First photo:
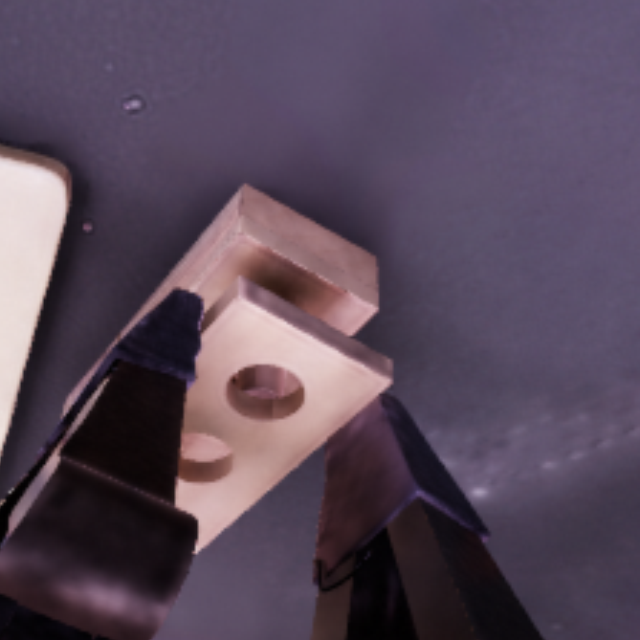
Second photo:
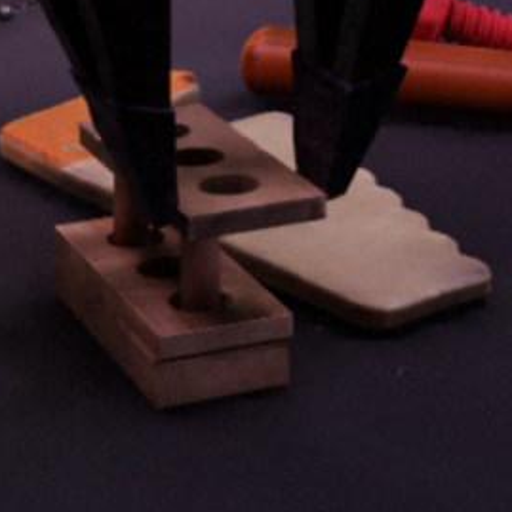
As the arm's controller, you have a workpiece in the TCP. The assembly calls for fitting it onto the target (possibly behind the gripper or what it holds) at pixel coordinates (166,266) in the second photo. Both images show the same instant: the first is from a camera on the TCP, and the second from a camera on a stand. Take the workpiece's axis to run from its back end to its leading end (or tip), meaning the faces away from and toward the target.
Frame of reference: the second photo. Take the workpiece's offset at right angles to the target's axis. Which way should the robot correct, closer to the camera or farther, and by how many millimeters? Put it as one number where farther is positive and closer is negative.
+6.2 mm

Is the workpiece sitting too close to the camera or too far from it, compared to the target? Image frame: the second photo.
Too close

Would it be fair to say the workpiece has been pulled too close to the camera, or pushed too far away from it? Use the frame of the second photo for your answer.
pulled

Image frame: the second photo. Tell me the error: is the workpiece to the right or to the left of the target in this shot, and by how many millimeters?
To the right, 6.7 millimeters
